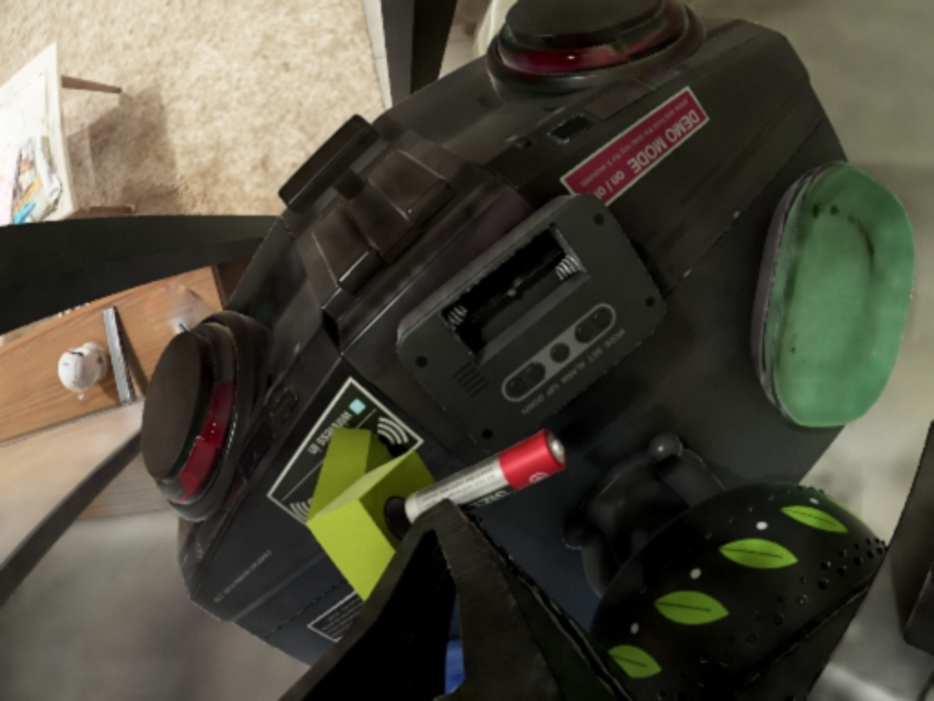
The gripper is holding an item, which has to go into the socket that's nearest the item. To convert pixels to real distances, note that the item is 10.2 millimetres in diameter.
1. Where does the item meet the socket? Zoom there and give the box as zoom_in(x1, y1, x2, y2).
zoom_in(340, 400, 530, 590)
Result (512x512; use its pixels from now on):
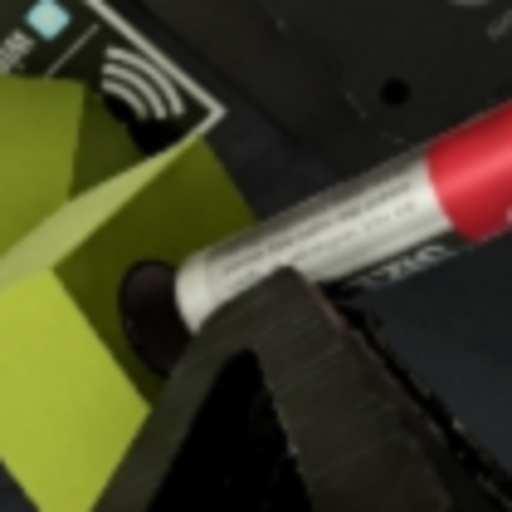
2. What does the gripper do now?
Move the item 3.0 mm nearer to the camera. Then guide it straight in.
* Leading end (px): (208, 303)
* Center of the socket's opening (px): (166, 319)
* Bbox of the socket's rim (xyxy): [124, 266, 206, 374]
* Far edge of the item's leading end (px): (235, 291)
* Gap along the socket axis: 3.5 mm
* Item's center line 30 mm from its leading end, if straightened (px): (449, 196)
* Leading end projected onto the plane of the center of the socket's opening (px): (183, 313)
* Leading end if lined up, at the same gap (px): (190, 309)
